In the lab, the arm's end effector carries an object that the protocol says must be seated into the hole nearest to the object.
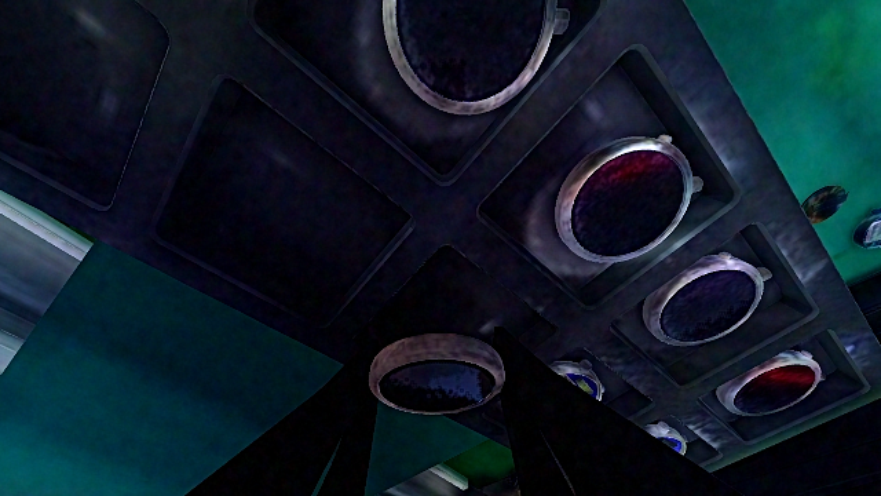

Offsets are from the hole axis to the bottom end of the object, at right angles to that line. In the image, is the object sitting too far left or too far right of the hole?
Left
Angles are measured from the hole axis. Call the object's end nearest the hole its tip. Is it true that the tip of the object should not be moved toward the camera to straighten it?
Yes
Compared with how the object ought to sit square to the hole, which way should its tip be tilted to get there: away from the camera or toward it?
Away from the camera
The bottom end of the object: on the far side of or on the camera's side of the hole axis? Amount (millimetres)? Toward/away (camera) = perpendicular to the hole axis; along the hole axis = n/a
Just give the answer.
Camera's side, 5 mm
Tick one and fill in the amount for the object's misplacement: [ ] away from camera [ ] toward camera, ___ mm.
Toward camera, 5 mm
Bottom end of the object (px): x=436, y=365
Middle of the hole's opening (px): x=455, y=338
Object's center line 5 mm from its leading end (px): x=437, y=379
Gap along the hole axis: 17 mm
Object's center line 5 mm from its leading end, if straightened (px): x=437, y=377
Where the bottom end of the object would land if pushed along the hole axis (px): x=436, y=330
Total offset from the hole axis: 9 mm
